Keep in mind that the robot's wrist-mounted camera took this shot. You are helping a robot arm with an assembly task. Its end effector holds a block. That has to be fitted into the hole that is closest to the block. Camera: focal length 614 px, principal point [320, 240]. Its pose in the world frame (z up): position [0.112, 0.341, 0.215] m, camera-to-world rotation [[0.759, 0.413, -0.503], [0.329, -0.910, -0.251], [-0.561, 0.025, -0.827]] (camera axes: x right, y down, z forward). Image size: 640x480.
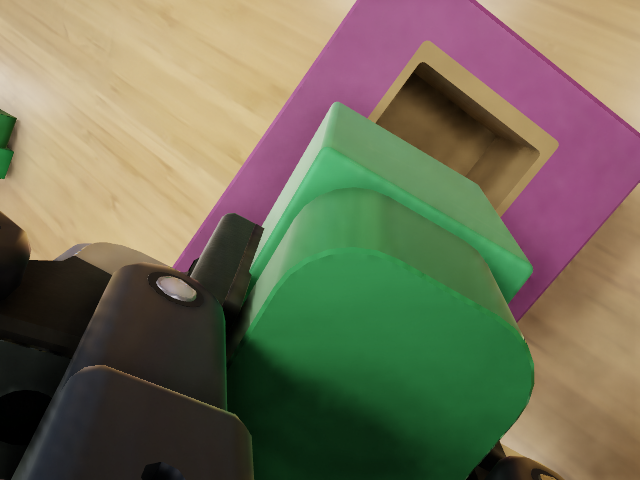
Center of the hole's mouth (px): [388, 229]
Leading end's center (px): [322, 279]
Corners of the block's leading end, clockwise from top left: [335, 99], [481, 186], [312, 426], [184, 360]
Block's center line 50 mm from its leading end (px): [299, 451]
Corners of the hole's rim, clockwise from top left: [421, 59], [542, 153], [359, 376], [245, 300]
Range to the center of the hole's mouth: 13.4 cm
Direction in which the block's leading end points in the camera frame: [0.06, -0.36, 0.93]
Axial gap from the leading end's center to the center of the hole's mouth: 14.5 mm
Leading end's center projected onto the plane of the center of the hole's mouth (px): [322, 258]
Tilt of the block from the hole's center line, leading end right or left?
Right
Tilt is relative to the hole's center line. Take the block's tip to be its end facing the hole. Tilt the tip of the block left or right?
Left
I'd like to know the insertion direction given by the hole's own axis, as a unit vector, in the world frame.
[-0.59, 0.00, -0.81]
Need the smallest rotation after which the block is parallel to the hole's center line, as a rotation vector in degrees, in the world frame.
[-5, 1, 4]
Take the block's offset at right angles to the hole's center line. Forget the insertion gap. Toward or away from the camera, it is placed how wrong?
Too far away from the camera
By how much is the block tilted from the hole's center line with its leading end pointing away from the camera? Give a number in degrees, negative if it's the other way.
-5
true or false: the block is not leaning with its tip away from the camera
true
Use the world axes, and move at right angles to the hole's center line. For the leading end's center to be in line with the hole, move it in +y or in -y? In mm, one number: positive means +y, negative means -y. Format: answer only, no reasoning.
11.0
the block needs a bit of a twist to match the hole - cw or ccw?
cw
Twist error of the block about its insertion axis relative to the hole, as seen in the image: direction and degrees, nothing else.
counterclockwise 6°
